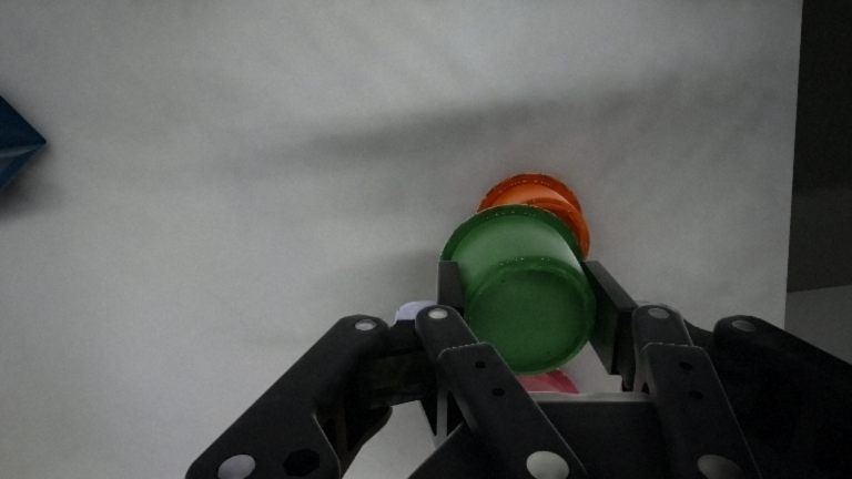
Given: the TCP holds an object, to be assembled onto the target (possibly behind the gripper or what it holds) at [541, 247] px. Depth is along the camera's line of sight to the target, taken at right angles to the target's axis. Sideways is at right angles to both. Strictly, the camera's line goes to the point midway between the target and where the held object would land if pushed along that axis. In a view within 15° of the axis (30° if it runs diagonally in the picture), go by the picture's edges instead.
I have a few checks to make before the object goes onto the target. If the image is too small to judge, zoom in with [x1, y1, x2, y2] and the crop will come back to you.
[390, 130, 650, 390]
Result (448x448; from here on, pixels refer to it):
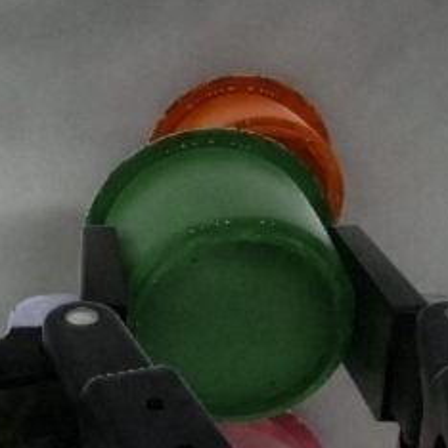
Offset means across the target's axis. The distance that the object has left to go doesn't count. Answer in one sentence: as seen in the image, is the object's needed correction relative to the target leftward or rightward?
Its needed correction is rightward.
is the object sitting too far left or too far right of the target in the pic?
too far left
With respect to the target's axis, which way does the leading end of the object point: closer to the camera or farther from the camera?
Closer
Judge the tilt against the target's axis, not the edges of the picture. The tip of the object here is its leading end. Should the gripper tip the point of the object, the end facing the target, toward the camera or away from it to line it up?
Away from it
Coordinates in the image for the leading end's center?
(206, 244)
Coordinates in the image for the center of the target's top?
(261, 202)
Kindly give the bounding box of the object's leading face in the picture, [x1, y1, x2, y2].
[81, 125, 332, 350]
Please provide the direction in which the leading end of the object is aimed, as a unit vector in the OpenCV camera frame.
[0.01, -0.37, 0.93]
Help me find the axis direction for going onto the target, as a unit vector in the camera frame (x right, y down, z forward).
[0.03, -0.29, 0.96]
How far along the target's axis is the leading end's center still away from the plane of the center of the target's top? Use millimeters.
18.5 mm
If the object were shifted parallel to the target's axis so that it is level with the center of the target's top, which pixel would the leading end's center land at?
(195, 217)
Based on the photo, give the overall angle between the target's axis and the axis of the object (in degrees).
5
